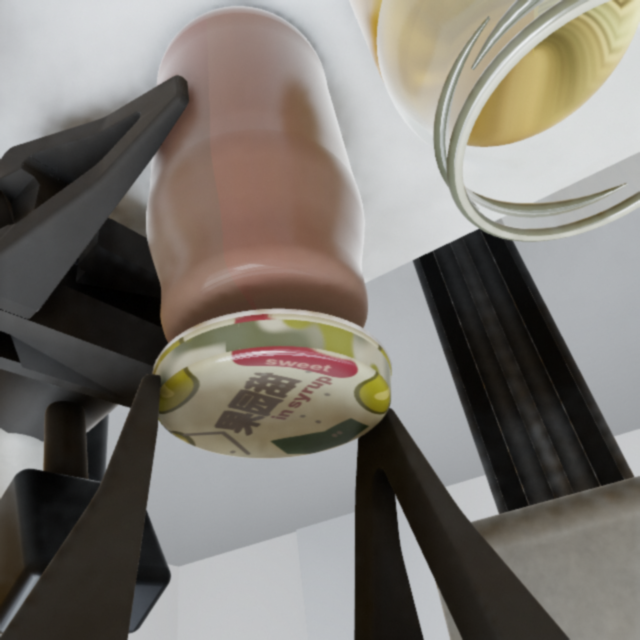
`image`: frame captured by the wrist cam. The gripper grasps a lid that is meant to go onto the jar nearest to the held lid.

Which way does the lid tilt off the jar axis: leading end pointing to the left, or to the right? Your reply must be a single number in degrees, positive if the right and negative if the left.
4
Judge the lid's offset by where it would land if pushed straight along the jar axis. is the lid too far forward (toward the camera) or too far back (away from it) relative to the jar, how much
too far back, 5.7 mm
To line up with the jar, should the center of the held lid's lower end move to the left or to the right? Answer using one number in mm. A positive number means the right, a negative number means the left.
-0.2
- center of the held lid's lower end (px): [274, 379]
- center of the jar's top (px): [268, 332]
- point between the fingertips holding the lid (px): [271, 402]
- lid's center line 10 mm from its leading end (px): [275, 415]
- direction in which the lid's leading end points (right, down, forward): [-0.07, -0.80, 0.60]
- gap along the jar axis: 10.3 mm
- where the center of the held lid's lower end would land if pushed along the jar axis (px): [271, 345]
